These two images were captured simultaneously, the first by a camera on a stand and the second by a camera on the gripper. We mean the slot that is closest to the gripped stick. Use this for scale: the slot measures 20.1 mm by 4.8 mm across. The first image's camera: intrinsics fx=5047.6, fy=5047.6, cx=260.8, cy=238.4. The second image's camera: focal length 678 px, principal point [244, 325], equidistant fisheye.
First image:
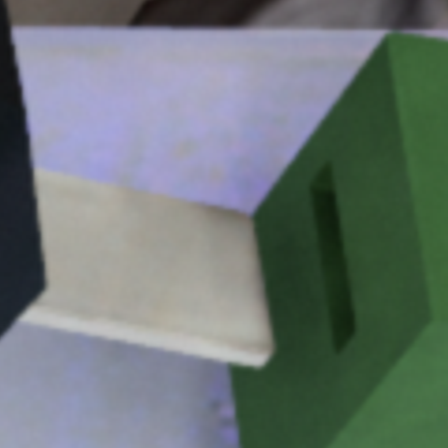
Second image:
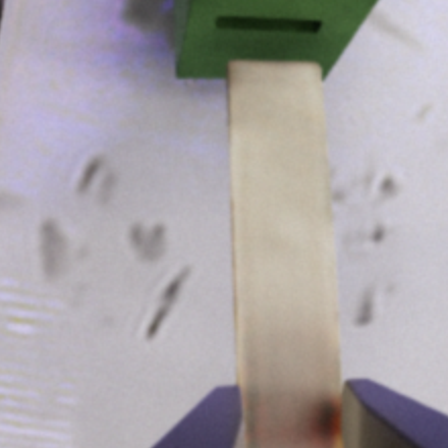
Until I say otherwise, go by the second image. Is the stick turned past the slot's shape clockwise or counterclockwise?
counterclockwise
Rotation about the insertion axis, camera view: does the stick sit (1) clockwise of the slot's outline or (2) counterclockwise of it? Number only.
2
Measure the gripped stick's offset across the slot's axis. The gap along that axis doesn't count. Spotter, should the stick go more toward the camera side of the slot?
Yes
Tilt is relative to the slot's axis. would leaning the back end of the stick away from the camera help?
yes
